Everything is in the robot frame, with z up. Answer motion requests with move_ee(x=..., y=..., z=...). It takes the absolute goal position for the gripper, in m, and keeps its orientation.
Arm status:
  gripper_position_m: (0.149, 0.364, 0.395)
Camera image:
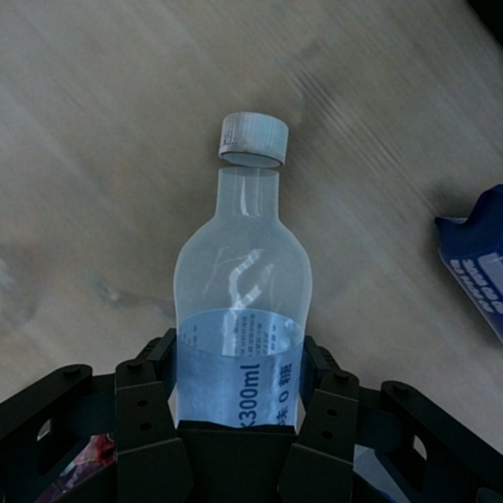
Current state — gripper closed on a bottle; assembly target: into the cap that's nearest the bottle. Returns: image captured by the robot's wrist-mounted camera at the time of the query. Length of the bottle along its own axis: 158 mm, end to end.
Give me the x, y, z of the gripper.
(0.149, 0.364, 0.395)
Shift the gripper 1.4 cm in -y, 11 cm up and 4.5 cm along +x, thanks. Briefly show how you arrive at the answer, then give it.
Now at (0.149, 0.364, 0.395)
Move by (0.045, -0.014, 0.110)
x: 0.149 + 0.045 = 0.194
y: 0.364 - 0.014 = 0.350
z: 0.395 + 0.110 = 0.505
=> move_ee(x=0.194, y=0.350, z=0.505)
